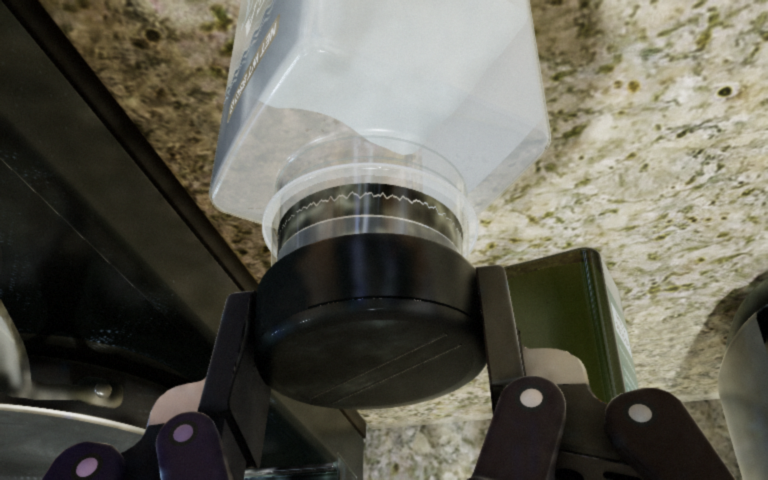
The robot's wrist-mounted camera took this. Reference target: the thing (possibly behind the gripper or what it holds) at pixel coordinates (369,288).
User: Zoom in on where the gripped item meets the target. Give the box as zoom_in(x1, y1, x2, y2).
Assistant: zoom_in(190, 110, 510, 430)
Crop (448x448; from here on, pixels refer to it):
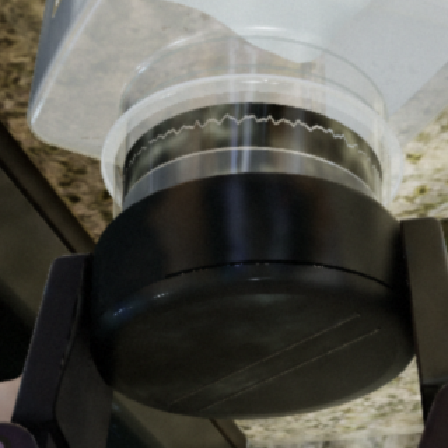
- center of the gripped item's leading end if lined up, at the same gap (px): (251,258)
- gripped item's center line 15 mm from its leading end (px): (255,336)
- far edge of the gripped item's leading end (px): (249,328)
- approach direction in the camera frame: [0.00, -0.83, 0.56]

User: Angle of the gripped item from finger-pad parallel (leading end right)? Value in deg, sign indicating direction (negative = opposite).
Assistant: -1
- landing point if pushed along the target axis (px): (251,250)
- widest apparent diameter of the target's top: 278 px
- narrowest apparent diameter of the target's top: 142 px
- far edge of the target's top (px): (250,313)

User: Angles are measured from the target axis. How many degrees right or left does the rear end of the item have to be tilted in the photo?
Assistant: 3° left.
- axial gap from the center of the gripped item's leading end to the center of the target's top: 1.8 mm
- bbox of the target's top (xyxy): [112, 171, 390, 313]
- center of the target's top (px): (251,249)
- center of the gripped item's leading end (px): (251,258)

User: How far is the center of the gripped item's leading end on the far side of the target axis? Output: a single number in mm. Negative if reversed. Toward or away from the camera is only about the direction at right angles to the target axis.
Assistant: 0.2
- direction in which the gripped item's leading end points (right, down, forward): [-0.06, -0.83, 0.56]
